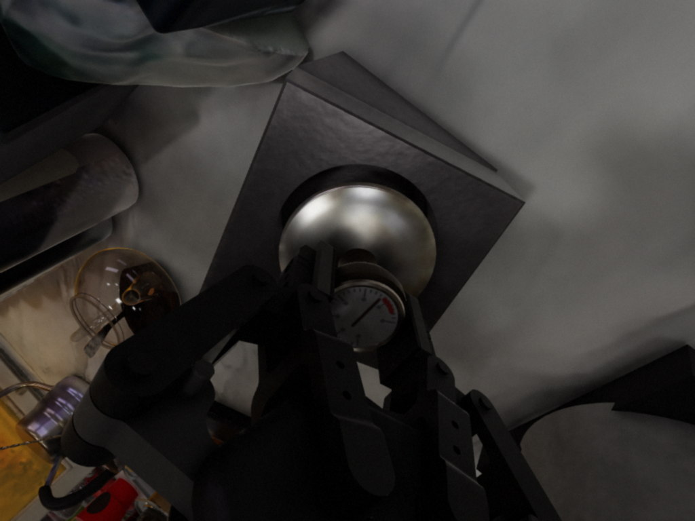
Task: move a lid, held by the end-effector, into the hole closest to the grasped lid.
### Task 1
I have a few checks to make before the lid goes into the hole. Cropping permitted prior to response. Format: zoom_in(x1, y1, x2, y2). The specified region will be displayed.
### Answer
zoom_in(220, 110, 490, 380)
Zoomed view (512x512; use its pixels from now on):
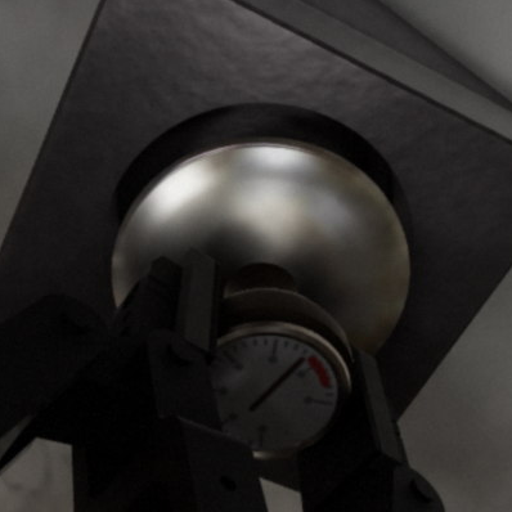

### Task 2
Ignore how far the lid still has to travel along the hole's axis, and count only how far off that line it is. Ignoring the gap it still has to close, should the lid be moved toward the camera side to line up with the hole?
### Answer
Yes

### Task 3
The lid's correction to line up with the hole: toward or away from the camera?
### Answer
Toward
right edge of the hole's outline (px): (413, 244)
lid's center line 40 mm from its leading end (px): (265, 372)

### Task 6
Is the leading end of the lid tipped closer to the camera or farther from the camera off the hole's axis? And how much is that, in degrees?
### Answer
0°
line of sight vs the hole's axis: 27°
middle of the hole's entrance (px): (258, 254)
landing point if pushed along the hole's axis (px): (260, 272)

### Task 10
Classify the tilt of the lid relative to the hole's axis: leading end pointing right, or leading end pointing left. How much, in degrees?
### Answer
0°
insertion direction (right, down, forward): [-0.01, -0.49, 0.87]
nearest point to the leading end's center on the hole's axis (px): (258, 259)
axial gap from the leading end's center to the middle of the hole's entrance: 3 mm
